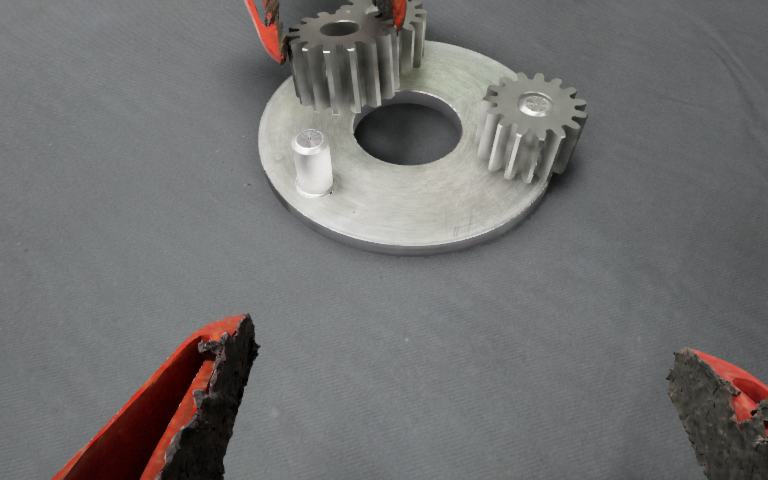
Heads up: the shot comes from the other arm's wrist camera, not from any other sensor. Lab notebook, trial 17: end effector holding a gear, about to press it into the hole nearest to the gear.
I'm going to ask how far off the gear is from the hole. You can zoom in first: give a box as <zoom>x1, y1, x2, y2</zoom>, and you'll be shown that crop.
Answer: <zoom>130, 0, 560, 430</zoom>
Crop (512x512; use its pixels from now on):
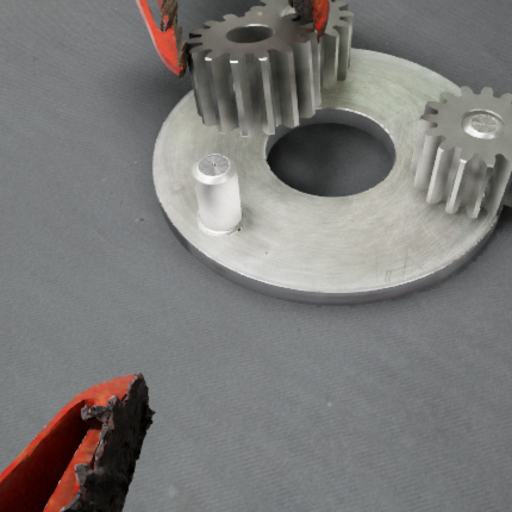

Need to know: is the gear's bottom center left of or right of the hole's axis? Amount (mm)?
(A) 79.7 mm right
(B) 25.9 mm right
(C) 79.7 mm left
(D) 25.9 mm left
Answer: D

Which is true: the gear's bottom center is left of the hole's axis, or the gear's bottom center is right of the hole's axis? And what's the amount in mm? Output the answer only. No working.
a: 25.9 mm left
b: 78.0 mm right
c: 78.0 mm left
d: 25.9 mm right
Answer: a

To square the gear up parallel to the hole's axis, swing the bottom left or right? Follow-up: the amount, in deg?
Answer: left, 4°

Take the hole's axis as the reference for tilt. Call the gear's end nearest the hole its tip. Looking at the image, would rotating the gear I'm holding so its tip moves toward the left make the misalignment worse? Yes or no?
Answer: No

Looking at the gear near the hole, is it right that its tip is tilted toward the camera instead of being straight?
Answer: Yes

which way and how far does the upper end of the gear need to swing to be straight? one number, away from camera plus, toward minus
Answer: -11°

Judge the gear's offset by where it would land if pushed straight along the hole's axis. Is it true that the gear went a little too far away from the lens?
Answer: No

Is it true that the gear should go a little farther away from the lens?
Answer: Yes

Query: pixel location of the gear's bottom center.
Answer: (259, 106)

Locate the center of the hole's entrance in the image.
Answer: (330, 149)

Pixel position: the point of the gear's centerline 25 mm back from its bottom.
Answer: (250, 34)

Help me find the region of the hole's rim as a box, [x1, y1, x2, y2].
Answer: [265, 107, 395, 196]

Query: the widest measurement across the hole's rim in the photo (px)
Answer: 130 px

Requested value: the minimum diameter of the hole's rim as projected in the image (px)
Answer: 88 px

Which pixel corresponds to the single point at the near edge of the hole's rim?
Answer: (332, 196)

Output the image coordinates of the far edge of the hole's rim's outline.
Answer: (328, 107)

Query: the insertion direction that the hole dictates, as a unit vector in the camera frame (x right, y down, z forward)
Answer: [-0.01, 0.59, 0.80]

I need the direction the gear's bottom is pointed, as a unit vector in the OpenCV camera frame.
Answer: [0.07, 0.74, 0.67]

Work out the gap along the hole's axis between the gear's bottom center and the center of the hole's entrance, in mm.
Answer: 27.2 mm

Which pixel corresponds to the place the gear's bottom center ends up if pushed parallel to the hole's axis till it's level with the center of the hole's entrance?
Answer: (263, 164)

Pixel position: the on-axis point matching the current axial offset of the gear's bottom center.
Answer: (333, 90)

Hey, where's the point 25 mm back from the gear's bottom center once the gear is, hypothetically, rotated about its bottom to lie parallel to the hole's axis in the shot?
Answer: (255, 41)
